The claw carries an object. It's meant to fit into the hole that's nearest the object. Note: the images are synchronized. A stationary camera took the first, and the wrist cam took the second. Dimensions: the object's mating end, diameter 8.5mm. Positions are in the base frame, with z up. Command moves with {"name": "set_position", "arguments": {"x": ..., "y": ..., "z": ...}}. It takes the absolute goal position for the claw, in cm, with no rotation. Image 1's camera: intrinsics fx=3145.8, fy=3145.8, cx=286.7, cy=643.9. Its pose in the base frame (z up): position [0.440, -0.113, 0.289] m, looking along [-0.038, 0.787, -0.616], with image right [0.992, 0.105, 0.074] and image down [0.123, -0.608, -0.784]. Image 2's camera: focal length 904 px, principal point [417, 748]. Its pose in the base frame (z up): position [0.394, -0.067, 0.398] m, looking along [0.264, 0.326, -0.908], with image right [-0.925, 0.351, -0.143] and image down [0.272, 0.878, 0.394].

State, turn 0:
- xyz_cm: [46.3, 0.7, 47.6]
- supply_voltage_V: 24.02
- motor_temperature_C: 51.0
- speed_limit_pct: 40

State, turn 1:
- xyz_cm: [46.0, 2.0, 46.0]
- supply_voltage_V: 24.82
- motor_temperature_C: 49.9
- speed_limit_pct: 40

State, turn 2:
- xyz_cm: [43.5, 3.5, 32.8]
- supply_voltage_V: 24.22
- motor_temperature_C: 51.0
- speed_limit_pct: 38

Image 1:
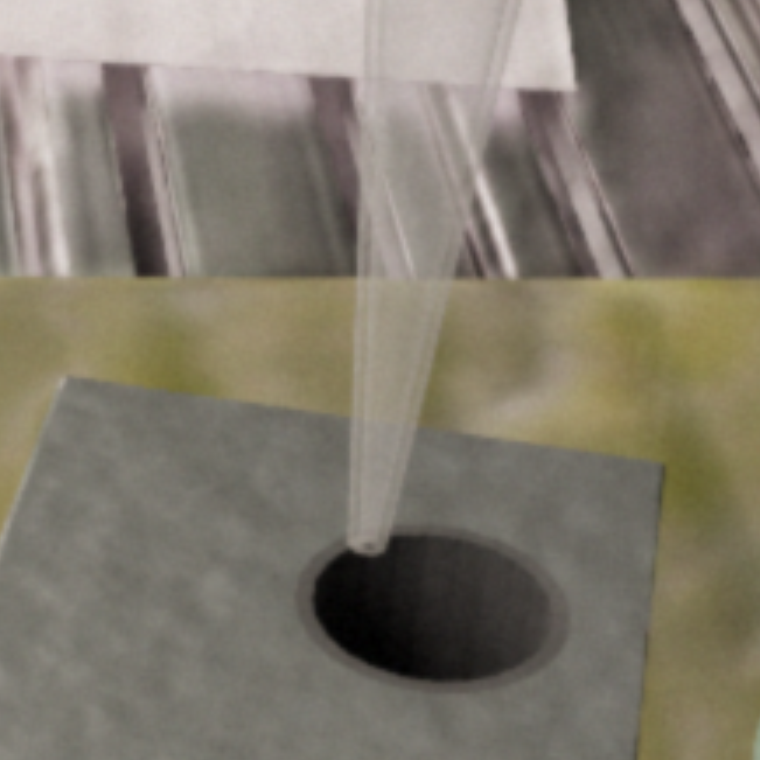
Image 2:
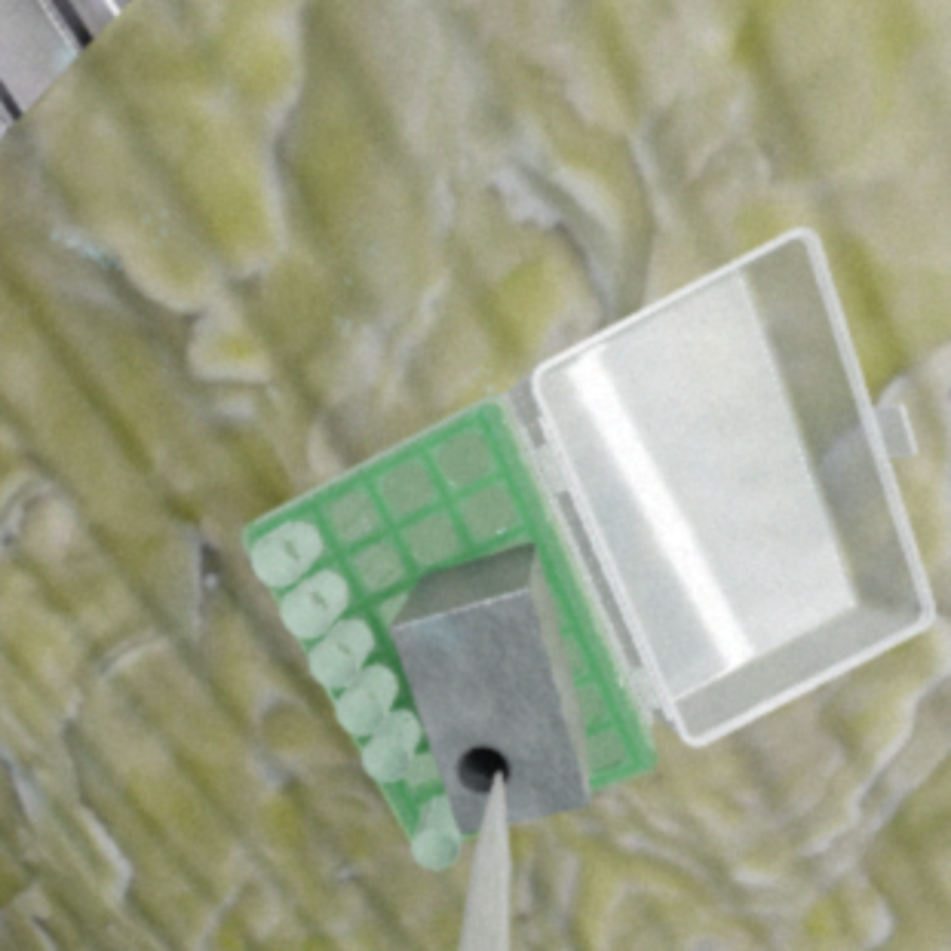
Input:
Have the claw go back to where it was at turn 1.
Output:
{"name": "set_position", "arguments": {"x": 46.0, "y": 2.0, "z": 46.0}}
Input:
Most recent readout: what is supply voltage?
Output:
24.22 V
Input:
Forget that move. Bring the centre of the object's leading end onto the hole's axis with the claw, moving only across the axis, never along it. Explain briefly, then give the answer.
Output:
Now at [43.5, 3.5, 32.8]
Move by [0.4, -0.1, 0.0]
x: 43.5 + 0.4 = 43.9
y: 3.5 - 0.1 = 3.4
z: 32.8 + 0.0 = 32.8
So: {"name": "set_position", "arguments": {"x": 43.9, "y": 3.4, "z": 32.8}}
